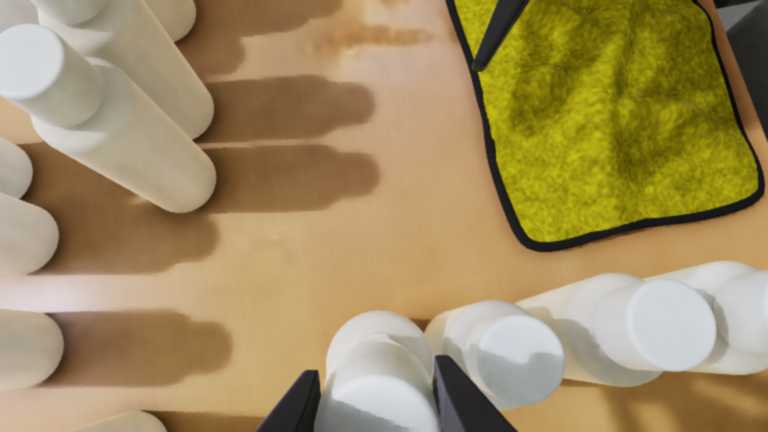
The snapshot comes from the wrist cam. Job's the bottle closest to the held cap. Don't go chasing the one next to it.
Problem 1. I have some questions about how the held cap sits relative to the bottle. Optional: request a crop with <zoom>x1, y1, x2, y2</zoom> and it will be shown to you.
<zoom>300, 282, 450, 432</zoom>
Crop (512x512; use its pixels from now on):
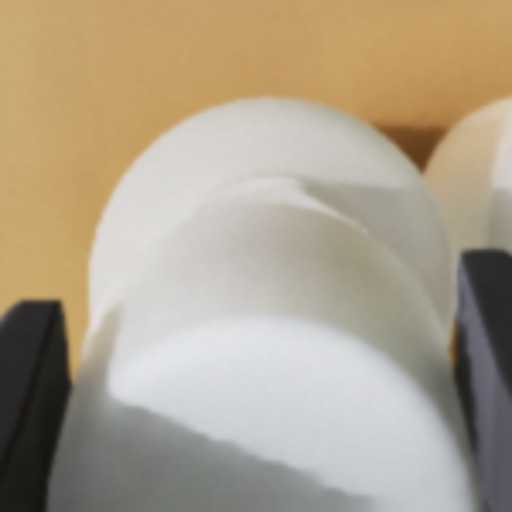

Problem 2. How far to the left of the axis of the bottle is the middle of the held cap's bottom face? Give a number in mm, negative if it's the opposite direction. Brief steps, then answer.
Leading end at (265, 384), bottle at (271, 308)
Gap along the axis ≈ 25.5 mm
Pushed straight on, it lands at (267, 346)
Its miss has a component of 3.9 px to the left
Scale that way ≈ 12.24 px/mm
Offset = 3.9 / 12.24 = 0.3 mm
So: 0.3

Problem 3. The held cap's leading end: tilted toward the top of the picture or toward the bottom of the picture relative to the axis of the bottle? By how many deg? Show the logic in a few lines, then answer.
Leading end at (265, 384)
10 mm back along its center line: (264, 446)
If it were straight, that would be at (263, 404)
The difference has a component of 43.3 px toward the bottom of the picture
At about 17.01 px/mm, that's 43.3 / 17.01 = 2.5 mm
Its back end leans asin(2.5 / 10) = 14° that way, so its leading end points toward the top of the picture
So: Up, 14°

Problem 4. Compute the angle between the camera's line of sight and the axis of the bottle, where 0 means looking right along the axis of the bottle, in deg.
4°

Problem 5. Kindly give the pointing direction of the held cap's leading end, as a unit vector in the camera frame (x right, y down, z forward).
[-0.01, -0.04, 1.00]
